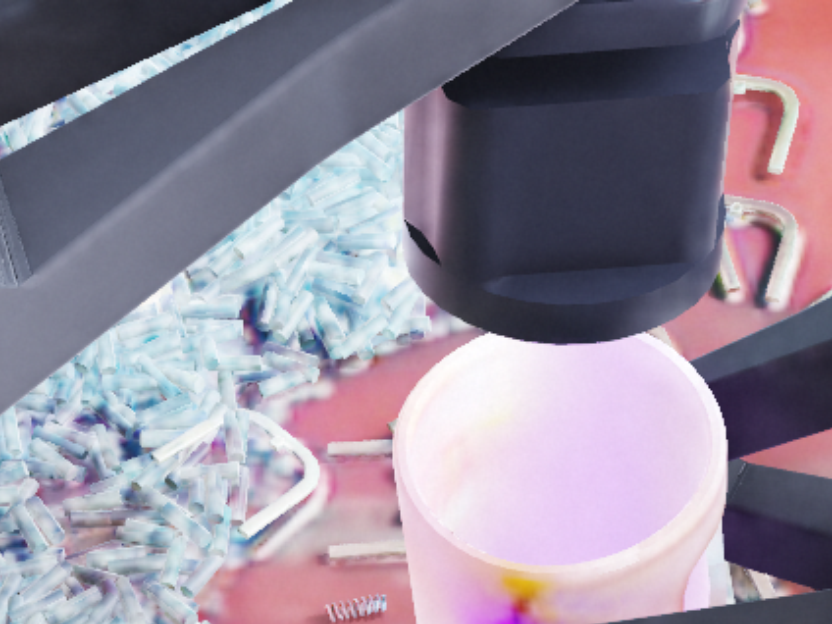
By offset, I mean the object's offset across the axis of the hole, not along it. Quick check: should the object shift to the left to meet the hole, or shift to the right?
It should shift to the left.

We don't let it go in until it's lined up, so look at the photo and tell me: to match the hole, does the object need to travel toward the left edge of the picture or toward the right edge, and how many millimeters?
Toward the left edge, 1.4 mm

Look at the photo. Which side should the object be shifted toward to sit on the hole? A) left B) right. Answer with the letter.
A

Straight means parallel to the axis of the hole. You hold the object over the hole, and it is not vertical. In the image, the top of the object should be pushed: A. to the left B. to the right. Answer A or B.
A

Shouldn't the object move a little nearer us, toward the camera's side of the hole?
No

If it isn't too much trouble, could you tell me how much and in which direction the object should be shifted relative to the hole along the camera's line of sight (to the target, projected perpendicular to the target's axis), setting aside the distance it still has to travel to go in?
0.8 mm away from the camera

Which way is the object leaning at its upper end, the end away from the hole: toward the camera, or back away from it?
Back away from it
